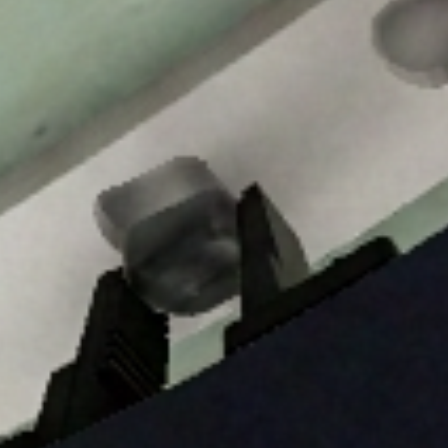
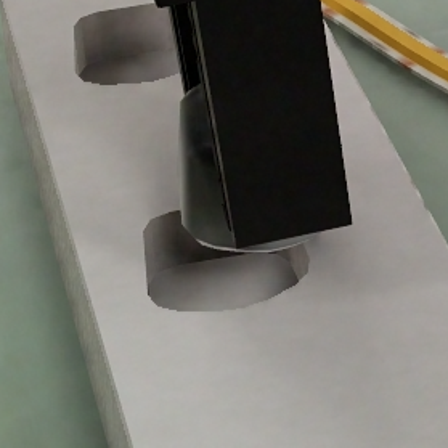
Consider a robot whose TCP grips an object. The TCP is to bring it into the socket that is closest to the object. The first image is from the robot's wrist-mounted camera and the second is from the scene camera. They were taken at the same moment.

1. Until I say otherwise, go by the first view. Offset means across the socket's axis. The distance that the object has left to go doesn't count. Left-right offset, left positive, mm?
-5.1 mm

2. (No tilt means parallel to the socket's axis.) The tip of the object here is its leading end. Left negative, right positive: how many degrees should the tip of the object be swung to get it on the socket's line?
5°

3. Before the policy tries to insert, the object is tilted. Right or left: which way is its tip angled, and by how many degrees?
Left, 5 degrees

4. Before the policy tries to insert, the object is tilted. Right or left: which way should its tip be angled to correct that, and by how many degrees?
Right, 5 degrees

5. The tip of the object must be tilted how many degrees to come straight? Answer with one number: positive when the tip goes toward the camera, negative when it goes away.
-6°

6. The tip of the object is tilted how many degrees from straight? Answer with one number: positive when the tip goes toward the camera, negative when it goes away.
+6°

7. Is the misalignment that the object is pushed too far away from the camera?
Yes

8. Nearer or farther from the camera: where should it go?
nearer

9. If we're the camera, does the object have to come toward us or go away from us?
toward us
